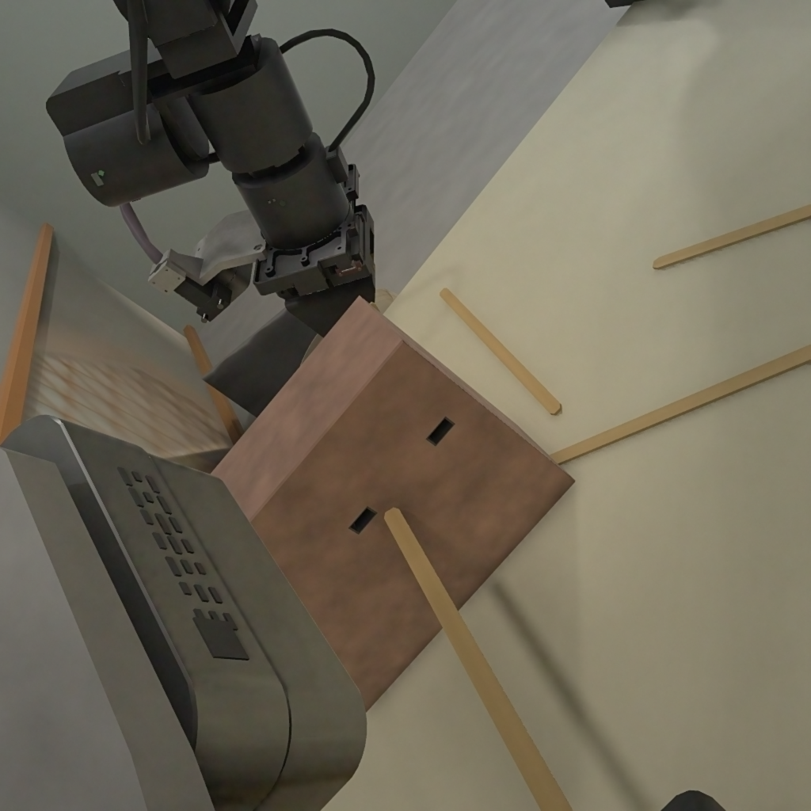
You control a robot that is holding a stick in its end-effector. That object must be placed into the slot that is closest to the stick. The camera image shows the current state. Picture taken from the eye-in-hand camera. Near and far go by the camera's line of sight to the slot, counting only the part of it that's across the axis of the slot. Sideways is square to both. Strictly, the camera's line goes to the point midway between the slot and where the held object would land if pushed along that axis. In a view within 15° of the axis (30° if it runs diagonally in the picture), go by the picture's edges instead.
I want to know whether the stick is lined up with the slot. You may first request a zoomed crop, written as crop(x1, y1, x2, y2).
crop(340, 450, 470, 580)
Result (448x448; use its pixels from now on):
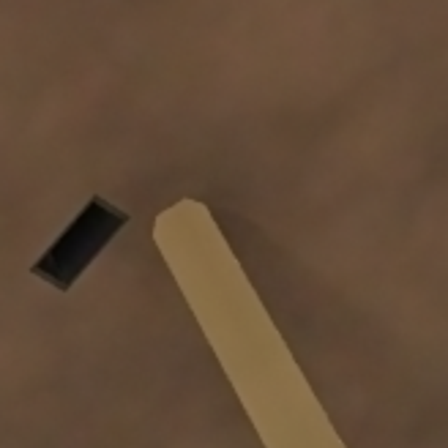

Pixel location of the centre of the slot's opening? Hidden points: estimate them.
(79, 243)

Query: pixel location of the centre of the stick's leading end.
(174, 211)

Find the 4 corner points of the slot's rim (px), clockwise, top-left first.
(92, 201), (123, 220), (67, 285), (35, 266)

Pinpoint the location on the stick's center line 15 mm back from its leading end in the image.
(227, 306)

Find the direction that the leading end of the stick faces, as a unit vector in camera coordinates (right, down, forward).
[-0.32, -0.44, 0.84]

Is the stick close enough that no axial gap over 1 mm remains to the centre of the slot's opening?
no

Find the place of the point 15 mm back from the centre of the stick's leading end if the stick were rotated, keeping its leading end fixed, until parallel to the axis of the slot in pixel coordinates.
(227, 301)

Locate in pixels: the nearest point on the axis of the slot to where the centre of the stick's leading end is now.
(95, 273)

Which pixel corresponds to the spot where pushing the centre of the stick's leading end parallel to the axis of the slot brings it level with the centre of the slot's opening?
(157, 183)

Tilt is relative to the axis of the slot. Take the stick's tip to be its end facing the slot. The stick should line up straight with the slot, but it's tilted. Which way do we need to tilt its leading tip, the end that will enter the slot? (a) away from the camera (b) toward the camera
a

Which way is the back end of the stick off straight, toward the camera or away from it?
Away from the camera, by 2°.

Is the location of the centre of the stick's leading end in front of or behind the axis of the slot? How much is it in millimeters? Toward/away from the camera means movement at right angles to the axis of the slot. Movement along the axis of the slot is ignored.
1.7 mm in front

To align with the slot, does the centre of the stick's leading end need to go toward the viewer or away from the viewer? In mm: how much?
1.7 mm away

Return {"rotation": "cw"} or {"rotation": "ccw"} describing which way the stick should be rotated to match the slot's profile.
{"rotation": "ccw"}

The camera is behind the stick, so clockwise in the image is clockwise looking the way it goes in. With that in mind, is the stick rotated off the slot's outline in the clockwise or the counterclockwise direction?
It's rotated off in the clockwise direction.

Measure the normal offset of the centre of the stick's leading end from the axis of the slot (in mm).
9.1
